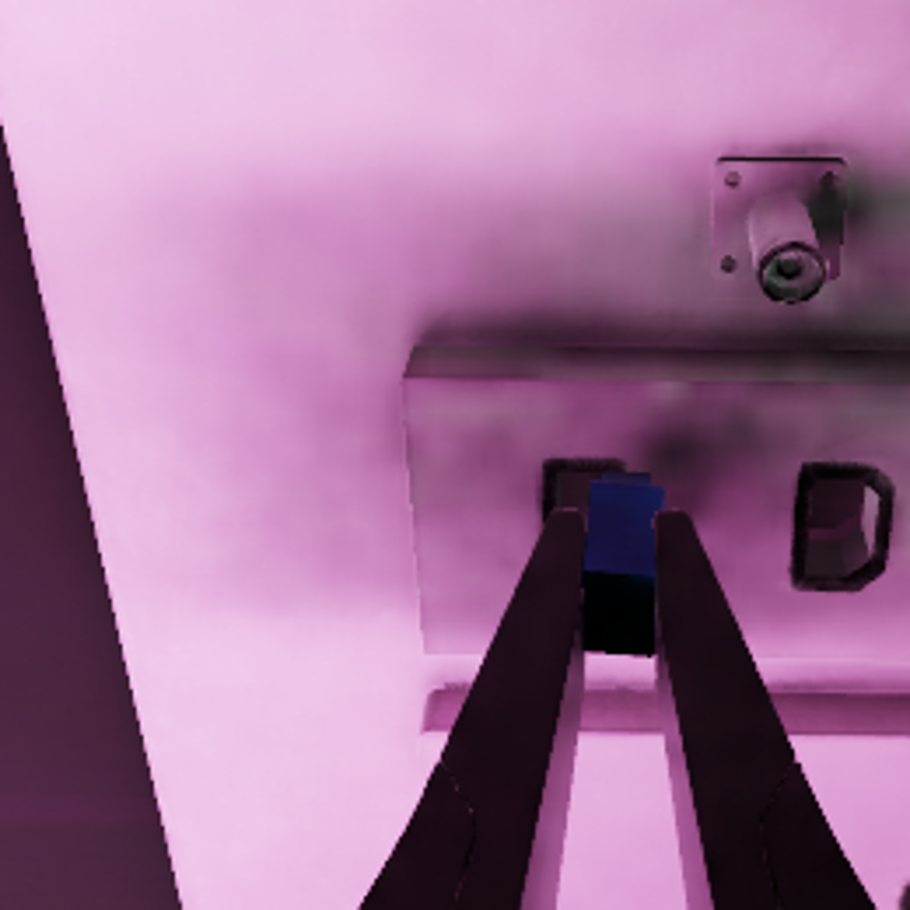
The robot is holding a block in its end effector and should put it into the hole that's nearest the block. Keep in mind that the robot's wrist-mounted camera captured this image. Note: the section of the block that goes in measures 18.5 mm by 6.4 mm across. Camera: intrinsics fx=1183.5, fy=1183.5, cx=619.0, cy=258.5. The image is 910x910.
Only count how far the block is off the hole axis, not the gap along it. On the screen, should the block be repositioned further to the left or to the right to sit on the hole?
It should be repositioned further to the left.
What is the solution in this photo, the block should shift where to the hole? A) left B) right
A
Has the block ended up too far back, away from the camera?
No
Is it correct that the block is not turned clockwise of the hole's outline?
No
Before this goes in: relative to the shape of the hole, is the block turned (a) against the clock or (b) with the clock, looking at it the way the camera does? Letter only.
b
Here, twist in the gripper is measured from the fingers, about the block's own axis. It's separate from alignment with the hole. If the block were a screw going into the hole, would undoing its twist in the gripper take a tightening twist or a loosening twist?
It would take a loosening twist of 5 degrees.
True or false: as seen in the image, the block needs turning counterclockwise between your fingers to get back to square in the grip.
True
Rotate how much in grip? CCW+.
+5°
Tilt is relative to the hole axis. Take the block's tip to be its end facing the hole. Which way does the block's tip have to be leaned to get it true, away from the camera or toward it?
Toward
